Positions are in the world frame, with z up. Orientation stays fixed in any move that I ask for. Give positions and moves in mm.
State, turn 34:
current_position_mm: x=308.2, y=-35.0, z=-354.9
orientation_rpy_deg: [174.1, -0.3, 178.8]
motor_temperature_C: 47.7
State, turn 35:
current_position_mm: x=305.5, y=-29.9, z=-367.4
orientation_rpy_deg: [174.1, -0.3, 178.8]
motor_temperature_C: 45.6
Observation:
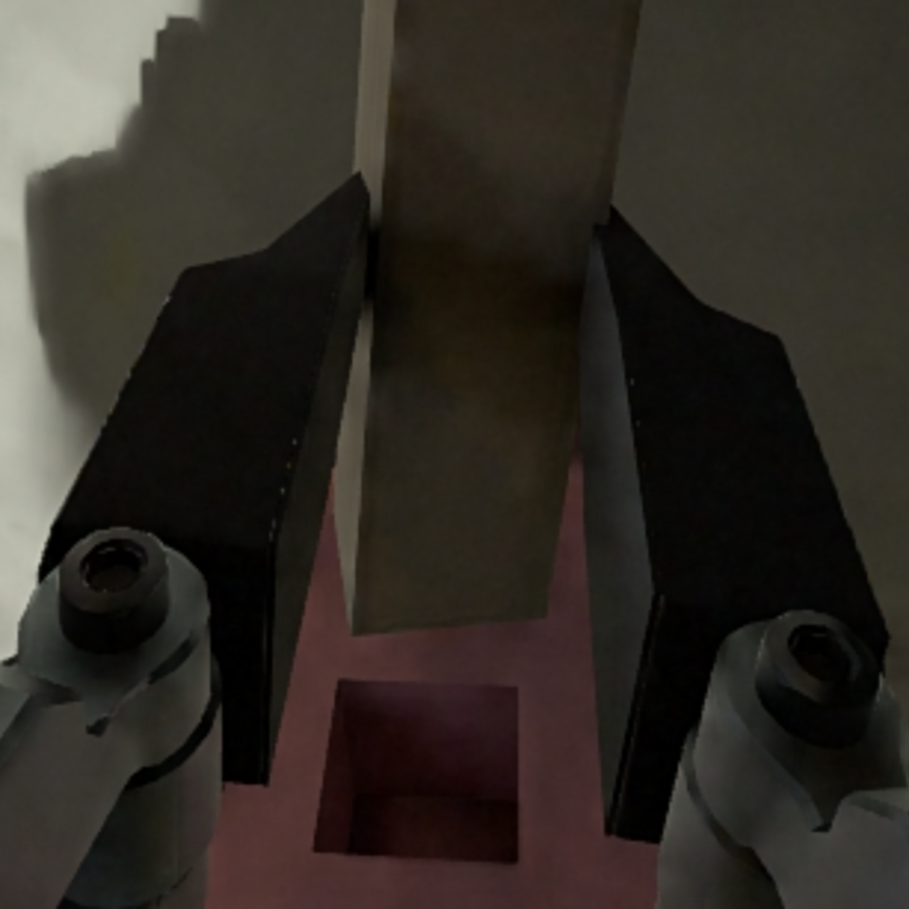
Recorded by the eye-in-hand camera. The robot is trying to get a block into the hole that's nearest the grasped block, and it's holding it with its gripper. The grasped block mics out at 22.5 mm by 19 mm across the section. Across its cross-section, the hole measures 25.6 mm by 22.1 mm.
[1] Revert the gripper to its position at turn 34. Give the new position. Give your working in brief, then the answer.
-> Now at x=305.5, y=-29.9, z=-367.4
Move by x=2.7, y=-5.1, z=12.5
x: 305.5 + 2.7 = 308.2
y: -29.9 - 5.1 = -35.0
z: -367.4 + 12.5 = -354.9
Final answer: x=308.2, y=-35.0, z=-354.9
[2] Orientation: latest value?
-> [174.1, -0.3, 178.8]
